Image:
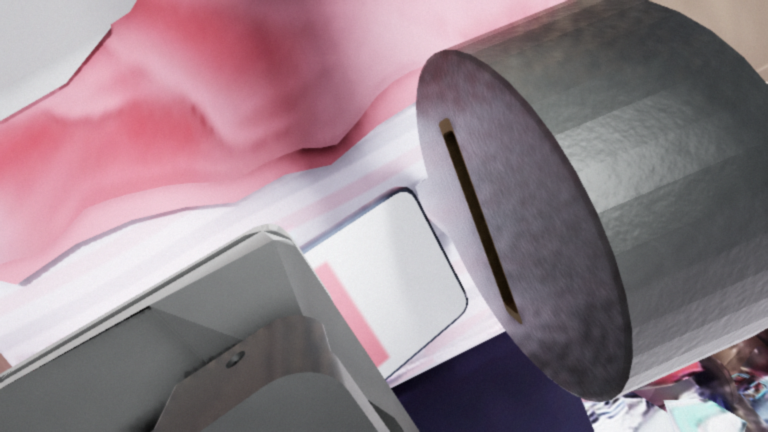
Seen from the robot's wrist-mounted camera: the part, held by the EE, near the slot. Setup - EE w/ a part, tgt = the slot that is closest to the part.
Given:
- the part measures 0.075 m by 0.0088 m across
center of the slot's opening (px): (480, 224)
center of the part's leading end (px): (439, 246)
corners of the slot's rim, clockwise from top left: (442, 134), (452, 129), (519, 316), (504, 303)
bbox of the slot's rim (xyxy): [442, 129, 519, 316]
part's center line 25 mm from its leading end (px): (399, 275)
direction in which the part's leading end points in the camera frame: [0.80, -0.54, 0.27]
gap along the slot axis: 14.3 mm
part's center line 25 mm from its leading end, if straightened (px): (393, 265)
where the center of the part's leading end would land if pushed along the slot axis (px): (466, 234)

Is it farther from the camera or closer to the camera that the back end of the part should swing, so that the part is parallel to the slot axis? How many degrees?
12° farther

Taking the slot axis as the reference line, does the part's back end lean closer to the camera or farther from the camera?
closer

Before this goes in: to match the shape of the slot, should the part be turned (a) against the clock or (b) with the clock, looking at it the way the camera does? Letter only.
a

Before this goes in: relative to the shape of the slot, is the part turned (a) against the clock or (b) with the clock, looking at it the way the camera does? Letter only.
b

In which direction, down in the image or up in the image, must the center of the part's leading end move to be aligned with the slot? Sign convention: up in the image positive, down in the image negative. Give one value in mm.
1.5

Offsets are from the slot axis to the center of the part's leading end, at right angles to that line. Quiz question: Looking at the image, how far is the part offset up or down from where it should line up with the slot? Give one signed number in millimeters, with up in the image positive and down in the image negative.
-1.5 mm

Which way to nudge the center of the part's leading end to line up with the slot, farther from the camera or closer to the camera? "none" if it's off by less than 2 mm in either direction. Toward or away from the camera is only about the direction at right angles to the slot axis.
closer

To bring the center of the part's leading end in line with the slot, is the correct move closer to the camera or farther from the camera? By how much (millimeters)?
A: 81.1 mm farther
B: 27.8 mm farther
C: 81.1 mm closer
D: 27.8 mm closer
D

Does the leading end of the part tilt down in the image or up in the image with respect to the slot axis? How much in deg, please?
13° up
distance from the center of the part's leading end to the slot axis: 27.8 mm
